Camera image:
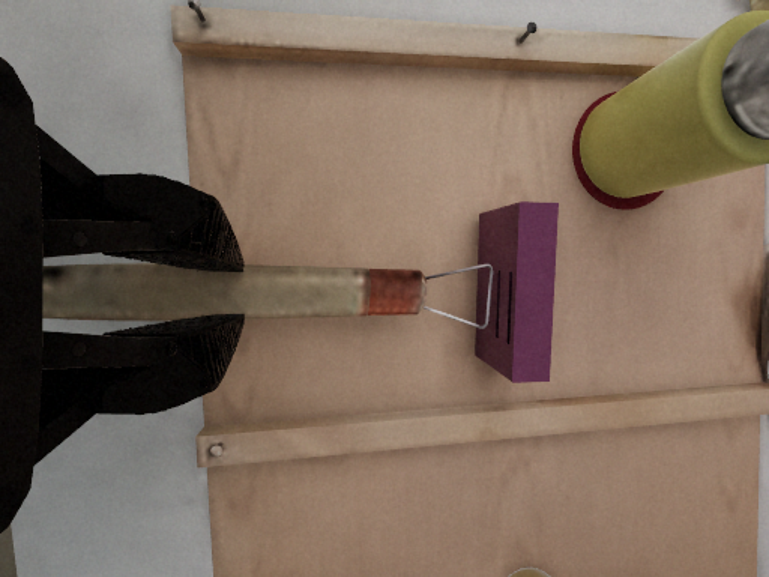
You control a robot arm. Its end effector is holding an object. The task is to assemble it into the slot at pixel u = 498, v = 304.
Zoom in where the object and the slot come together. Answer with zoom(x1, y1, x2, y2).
zoom(280, 180, 610, 510)
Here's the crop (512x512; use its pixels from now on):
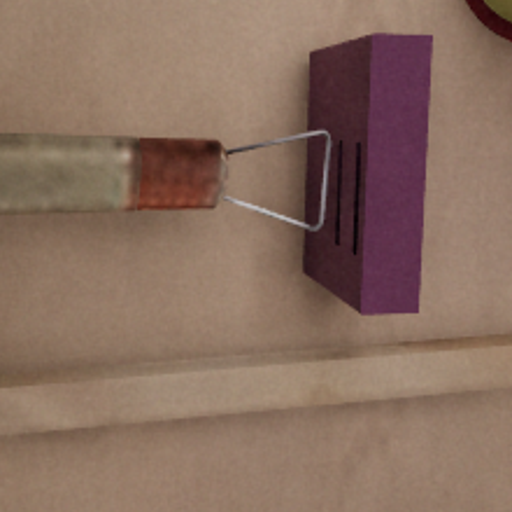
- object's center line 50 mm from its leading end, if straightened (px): [213, 181]
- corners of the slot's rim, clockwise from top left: [339, 139], [342, 140], [338, 246], [335, 245]
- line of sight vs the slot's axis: 65.0°
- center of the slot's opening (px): [338, 193]
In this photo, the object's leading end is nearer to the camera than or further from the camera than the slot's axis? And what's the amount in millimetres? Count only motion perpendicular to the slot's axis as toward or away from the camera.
Can't tell exactly from this view: somewhere between 1.0 mm further and 11.0 mm further. I'd look again from closer, or from another side.
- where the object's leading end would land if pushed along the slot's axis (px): [334, 181]
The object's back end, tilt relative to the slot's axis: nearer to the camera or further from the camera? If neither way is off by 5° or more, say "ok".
nearer
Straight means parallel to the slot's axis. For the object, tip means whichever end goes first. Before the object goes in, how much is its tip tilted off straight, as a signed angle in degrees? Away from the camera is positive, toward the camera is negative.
+12.4°
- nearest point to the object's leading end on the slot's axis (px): [331, 193]
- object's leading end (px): [327, 181]
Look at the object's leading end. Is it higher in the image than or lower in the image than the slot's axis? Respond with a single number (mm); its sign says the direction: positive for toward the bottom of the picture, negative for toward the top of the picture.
-5.3
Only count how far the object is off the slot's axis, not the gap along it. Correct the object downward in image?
Yes
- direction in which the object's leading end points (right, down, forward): [0.94, 0.00, 0.34]
